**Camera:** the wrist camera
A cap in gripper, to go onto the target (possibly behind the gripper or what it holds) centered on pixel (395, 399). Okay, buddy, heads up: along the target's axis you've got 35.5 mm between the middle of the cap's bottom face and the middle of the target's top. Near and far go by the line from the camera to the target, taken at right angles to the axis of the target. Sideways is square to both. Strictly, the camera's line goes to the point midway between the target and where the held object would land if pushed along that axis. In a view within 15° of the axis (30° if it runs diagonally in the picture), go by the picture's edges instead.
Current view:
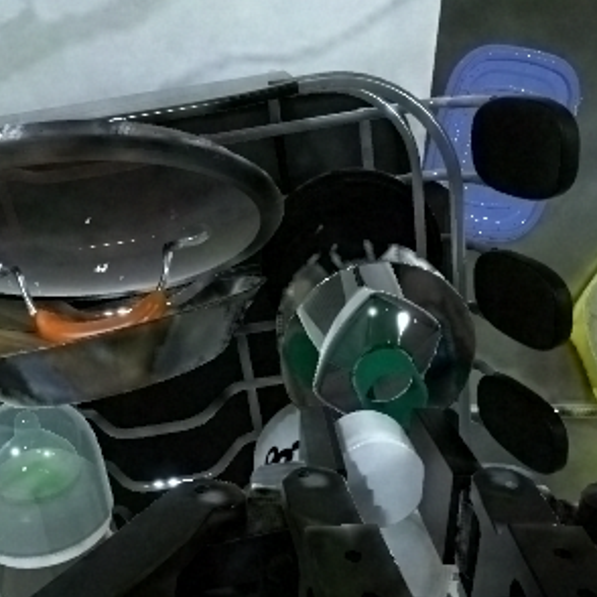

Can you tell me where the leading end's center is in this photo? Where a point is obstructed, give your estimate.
(363, 453)

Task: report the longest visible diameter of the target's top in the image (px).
67 px

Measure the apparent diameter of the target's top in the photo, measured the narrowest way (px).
57 px

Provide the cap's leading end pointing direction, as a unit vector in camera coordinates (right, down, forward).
[-0.06, -0.30, 0.95]

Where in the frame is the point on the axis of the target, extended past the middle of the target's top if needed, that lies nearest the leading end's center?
(424, 463)

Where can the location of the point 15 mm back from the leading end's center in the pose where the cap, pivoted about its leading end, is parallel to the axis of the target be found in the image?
(374, 487)

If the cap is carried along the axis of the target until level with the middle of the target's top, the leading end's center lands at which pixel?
(343, 390)

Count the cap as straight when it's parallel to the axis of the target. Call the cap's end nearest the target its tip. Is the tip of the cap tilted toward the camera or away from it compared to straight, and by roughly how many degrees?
Away from the camera, 7°

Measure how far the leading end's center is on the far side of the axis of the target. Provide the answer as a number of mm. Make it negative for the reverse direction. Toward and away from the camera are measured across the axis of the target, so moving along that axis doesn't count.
-9.4

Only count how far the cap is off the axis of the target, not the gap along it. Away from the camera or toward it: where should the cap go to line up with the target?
Away from it

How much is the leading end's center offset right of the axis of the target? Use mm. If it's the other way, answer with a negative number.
-13.5

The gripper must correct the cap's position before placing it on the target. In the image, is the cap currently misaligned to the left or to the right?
To the left
